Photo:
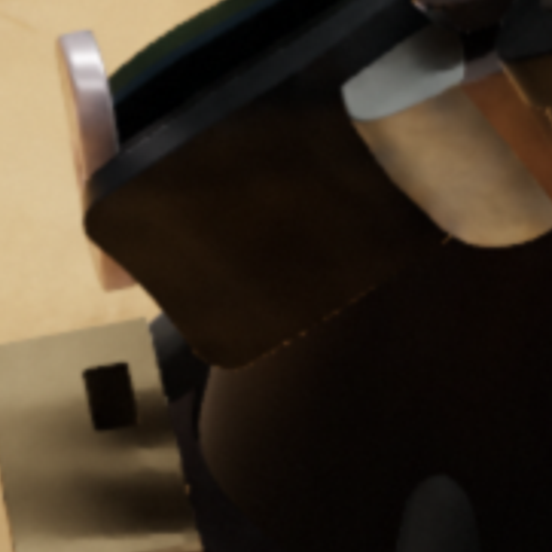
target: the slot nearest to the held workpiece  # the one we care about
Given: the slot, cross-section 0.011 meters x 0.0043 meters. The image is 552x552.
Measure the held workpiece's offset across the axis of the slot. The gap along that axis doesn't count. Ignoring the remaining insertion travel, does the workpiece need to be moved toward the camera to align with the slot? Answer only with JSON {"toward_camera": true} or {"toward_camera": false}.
{"toward_camera": false}
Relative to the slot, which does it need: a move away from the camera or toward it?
away
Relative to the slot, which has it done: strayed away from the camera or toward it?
toward
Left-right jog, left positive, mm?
2 mm
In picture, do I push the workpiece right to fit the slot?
No
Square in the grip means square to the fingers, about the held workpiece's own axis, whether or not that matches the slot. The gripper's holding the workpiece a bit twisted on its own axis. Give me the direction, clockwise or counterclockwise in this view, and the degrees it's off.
Counterclockwise, 10°
